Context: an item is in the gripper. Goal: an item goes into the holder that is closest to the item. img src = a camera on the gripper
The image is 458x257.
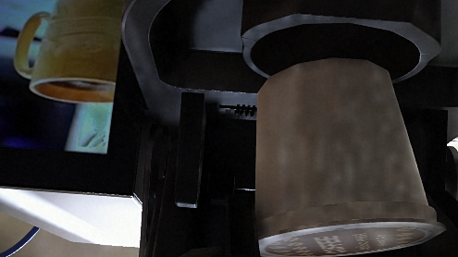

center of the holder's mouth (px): [333, 58]
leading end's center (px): [322, 86]
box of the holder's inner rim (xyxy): [251, 20, 419, 87]
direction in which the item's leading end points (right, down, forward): [-0.06, -0.95, 0.31]
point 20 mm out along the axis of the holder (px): [331, 126]
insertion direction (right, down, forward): [0.08, -0.97, 0.24]
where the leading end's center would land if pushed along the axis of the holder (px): [323, 61]
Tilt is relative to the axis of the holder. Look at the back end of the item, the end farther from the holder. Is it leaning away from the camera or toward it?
Toward it
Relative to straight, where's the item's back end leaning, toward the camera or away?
It's leaning toward the camera.
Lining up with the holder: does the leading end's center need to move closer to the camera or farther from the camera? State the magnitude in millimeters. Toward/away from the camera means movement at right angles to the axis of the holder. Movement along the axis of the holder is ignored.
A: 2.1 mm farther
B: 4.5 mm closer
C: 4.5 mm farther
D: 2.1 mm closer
D
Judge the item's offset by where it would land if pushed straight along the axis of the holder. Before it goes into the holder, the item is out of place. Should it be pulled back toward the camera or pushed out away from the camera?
Pulled back
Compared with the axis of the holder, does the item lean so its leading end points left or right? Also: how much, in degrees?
9° left
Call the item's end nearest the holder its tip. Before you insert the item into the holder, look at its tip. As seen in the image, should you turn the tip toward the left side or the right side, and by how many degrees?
The right side, 9 degrees
